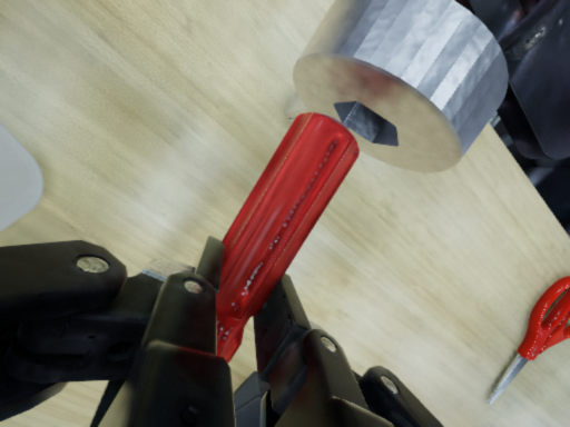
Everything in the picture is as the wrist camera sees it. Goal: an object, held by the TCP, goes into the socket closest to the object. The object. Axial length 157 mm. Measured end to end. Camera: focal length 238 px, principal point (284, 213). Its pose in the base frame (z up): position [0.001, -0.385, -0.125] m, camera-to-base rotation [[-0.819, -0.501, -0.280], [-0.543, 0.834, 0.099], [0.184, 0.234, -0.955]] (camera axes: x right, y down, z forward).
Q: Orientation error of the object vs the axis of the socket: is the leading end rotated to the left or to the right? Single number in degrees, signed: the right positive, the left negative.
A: -1
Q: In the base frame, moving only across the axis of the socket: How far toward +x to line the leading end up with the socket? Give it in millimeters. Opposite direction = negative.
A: -10.5
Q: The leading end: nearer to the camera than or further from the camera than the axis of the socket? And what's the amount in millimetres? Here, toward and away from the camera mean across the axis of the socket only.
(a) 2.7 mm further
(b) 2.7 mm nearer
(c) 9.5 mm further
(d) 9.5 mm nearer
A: b
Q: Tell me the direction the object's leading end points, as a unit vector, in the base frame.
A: [0.02, -1.00, -0.02]
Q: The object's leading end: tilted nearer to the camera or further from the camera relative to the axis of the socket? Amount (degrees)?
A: further, 1°
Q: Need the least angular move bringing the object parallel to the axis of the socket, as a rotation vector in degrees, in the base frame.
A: [-1, 0, -1]
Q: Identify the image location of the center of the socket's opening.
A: (365, 125)
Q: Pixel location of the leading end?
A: (335, 123)
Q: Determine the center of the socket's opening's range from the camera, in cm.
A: 10.5 cm
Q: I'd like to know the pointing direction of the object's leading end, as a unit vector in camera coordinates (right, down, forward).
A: [0.52, -0.85, -0.08]
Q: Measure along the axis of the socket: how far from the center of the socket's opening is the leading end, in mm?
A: 6.6 mm
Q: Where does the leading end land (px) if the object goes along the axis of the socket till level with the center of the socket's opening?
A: (345, 108)
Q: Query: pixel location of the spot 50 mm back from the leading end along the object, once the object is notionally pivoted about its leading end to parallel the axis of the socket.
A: (265, 230)
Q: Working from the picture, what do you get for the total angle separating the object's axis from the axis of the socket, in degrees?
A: 2°
